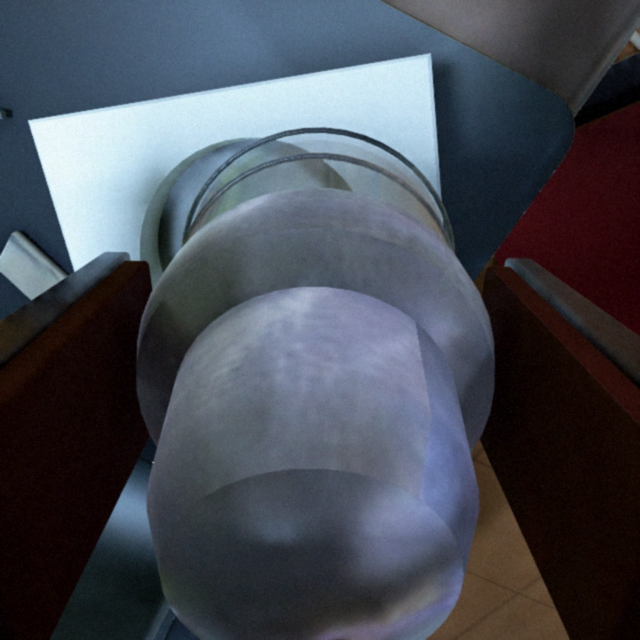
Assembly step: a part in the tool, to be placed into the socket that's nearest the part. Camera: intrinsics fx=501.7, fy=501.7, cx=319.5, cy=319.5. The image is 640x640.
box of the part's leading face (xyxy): [182, 126, 452, 383]
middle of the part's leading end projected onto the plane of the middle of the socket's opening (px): (319, 253)
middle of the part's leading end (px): (317, 270)
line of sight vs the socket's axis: 14°

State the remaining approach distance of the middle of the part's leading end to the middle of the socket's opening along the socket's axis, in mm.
Hard to tell when looking along the axis: roughly 8 to 21 mm. A side view would help.
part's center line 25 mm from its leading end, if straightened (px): (314, 307)
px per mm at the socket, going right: 4.4

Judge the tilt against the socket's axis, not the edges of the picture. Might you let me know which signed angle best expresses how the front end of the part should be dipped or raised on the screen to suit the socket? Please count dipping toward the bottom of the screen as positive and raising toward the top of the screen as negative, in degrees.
+8°
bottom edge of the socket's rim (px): (261, 369)
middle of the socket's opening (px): (256, 261)

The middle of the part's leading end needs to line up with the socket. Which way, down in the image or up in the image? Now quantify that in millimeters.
1.9 mm down

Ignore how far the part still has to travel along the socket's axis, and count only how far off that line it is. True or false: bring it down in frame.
True
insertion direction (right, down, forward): [0.01, -0.31, 0.95]
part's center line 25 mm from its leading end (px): (316, 328)

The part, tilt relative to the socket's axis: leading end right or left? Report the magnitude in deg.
1° left
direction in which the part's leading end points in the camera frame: [0.00, -0.44, 0.90]

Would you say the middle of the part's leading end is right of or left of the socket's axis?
right

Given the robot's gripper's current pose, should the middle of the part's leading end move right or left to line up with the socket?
left
